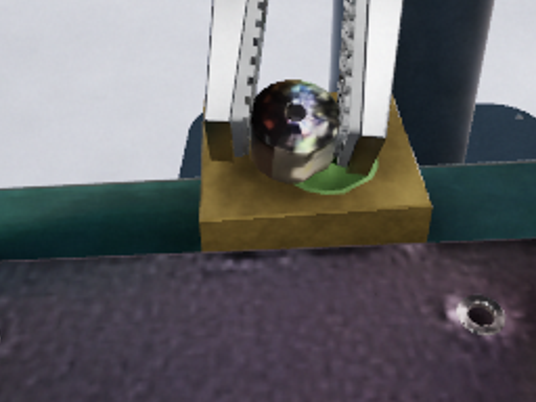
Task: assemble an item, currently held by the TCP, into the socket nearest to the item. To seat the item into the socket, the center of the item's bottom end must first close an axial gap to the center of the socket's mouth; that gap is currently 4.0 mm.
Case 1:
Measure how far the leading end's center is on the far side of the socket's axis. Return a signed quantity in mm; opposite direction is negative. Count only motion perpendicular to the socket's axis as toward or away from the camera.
-4.5
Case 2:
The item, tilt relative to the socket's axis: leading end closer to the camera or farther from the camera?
Farther
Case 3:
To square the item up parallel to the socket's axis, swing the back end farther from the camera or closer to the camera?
Farther
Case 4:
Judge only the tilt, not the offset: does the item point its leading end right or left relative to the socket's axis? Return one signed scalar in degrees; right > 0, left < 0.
-4
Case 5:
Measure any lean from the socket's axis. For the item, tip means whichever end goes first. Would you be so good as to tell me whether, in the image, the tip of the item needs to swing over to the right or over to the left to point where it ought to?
It needs to swing 4° over to the right.
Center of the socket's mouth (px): (327, 158)
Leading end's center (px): (290, 157)
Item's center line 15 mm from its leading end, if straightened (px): (290, 103)
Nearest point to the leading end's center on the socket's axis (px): (328, 145)
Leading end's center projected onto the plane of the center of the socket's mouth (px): (290, 171)
